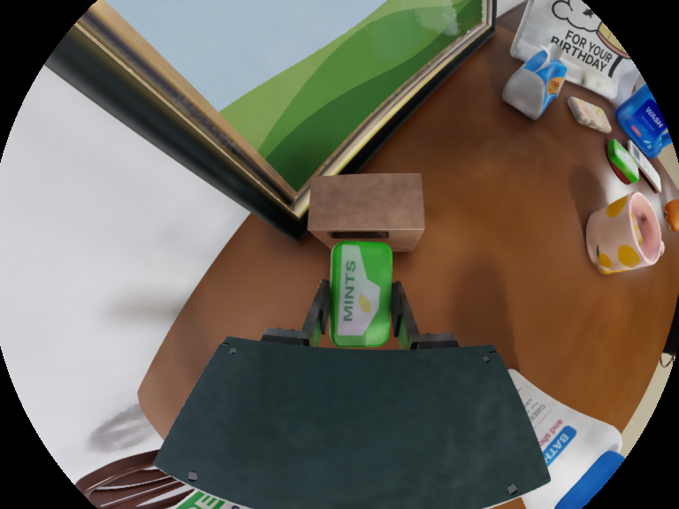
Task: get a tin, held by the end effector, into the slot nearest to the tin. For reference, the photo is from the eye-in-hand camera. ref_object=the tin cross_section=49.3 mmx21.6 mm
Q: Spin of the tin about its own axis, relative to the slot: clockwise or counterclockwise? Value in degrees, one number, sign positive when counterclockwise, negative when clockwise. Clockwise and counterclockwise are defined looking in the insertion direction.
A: -18
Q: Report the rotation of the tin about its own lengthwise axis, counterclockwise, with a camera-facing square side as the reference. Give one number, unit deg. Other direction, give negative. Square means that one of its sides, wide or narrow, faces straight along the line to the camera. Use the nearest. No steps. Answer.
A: -12
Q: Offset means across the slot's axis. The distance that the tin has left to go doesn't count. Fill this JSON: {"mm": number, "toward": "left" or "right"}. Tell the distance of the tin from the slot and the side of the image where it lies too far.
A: {"mm": 3, "toward": "right"}
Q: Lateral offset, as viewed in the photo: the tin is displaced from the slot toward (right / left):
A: Right
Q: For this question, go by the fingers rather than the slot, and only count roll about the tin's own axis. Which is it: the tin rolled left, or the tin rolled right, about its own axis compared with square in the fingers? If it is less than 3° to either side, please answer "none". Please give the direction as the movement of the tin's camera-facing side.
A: right
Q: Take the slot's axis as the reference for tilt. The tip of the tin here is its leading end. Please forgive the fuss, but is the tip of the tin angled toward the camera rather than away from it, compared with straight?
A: Yes
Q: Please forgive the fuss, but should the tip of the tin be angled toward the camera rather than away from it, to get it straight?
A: No
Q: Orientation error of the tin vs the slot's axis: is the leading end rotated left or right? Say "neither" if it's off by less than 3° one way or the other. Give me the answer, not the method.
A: neither
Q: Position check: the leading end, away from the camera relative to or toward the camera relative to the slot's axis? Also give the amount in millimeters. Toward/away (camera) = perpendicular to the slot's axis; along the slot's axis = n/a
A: Unclear from this view: probably between 7 mm toward and 8 mm away. I'd look again from closer, or from another side.
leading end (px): (361, 242)
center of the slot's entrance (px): (358, 235)
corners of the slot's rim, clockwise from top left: (325, 231), (389, 231), (388, 238), (331, 238)
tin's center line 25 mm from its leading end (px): (360, 272)
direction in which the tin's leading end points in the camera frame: [0.03, -1.00, 0.04]
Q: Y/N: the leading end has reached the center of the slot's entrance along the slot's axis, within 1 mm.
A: no
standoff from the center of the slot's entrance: 6 mm
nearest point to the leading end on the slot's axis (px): (358, 242)
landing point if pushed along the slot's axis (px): (361, 234)
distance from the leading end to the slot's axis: 3 mm
